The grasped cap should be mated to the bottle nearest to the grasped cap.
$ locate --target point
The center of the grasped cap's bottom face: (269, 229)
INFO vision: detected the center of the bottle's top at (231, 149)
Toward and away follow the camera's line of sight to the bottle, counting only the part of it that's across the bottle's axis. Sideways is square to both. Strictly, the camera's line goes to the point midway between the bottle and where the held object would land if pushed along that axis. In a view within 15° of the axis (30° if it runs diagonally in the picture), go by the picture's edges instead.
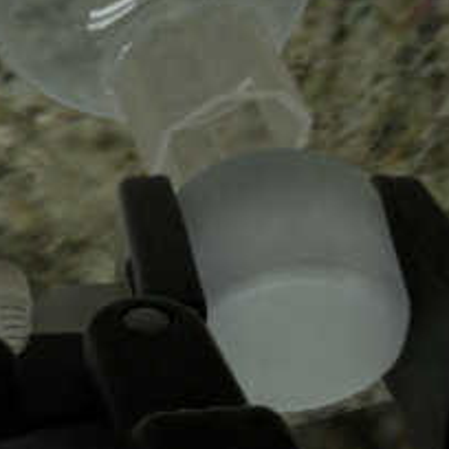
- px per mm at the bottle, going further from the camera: 4.5
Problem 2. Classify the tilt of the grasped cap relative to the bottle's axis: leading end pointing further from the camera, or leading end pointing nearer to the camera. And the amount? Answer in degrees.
10° further
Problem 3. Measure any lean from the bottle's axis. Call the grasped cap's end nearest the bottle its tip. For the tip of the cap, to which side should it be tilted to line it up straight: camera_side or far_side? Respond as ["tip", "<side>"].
["tip", "camera_side"]
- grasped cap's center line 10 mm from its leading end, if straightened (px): (297, 291)
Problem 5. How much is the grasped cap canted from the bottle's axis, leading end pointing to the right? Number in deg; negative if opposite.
9
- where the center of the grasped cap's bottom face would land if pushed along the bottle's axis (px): (233, 147)
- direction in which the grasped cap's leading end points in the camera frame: [-0.02, -0.64, 0.77]
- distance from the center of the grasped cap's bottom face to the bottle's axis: 0.000 m
